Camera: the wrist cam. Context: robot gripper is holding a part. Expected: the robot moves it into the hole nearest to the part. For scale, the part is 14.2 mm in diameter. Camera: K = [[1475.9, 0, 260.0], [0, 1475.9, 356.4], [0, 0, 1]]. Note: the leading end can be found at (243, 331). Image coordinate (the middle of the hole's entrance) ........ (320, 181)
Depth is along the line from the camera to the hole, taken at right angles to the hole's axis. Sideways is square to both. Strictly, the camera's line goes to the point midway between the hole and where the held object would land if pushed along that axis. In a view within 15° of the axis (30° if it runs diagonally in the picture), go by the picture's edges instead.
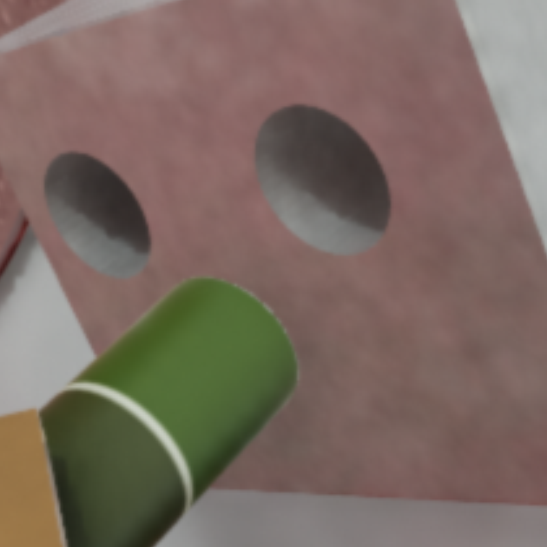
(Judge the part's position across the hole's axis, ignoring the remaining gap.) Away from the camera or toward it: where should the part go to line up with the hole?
Away from it
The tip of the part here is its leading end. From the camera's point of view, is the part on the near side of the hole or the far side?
The near side.
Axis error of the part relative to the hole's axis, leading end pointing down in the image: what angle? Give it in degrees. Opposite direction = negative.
-4
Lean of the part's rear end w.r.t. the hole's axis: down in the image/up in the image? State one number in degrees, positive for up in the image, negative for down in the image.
-4
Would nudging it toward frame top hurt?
No
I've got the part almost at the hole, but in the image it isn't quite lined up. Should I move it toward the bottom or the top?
top
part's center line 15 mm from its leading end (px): (141, 433)
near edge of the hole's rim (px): (366, 142)
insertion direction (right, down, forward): [0.60, -0.52, 0.61]
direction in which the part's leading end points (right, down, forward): [0.55, -0.57, 0.61]
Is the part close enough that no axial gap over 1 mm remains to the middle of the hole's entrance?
no
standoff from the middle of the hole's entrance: 21 mm
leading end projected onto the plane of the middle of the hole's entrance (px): (373, 223)
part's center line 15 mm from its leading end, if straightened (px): (133, 424)
